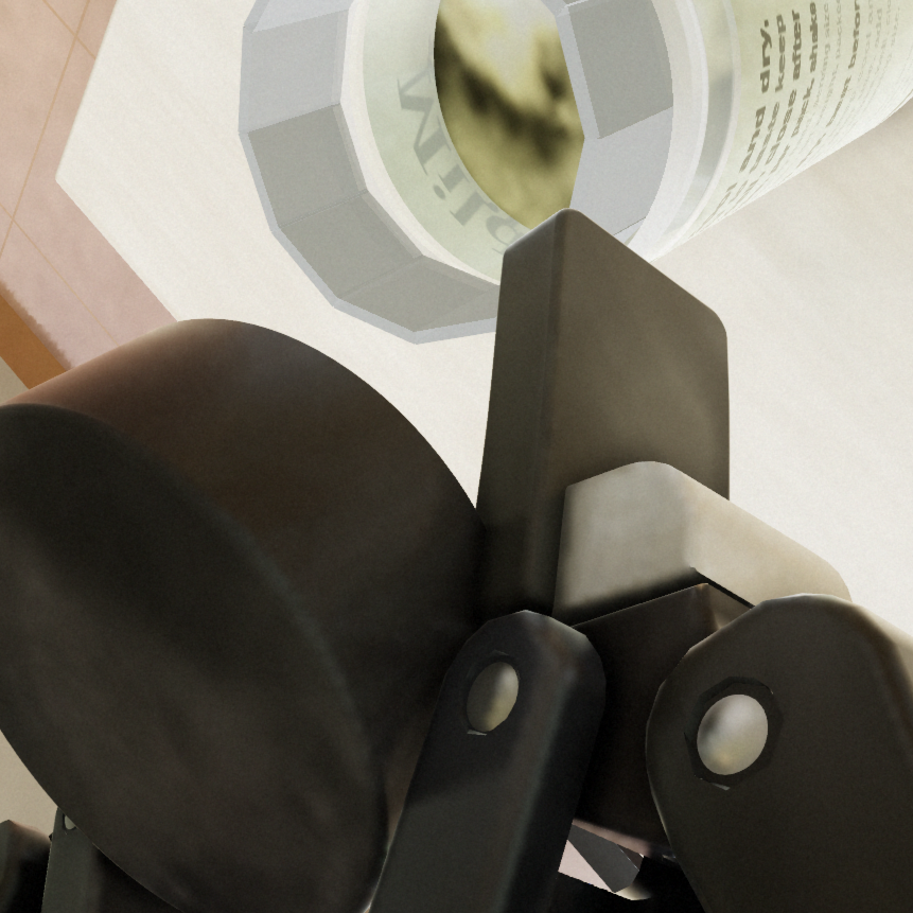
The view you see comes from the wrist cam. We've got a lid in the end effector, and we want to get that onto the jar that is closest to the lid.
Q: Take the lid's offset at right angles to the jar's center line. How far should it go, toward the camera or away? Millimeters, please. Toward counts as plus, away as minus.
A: +8 mm
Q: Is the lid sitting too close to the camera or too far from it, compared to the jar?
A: Too far
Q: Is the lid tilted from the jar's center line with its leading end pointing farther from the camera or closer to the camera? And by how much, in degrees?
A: farther, 1°
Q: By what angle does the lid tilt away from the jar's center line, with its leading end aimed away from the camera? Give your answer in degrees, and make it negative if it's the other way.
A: +1
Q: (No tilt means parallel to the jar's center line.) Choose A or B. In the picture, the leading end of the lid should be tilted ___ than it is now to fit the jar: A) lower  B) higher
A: A
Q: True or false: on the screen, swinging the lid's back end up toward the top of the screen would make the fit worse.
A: False
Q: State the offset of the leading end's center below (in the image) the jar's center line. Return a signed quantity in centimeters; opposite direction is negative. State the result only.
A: +3.1
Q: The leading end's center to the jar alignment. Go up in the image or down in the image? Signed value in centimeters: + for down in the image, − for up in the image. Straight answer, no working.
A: -3.1
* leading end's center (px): [282, 576]
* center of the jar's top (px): [397, 136]
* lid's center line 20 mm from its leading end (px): [122, 696]
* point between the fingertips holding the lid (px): [427, 376]
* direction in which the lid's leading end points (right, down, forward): [0.63, -0.44, 0.64]
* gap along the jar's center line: 3.1 cm
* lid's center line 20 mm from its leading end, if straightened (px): [115, 690]
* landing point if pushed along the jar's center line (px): [478, 442]
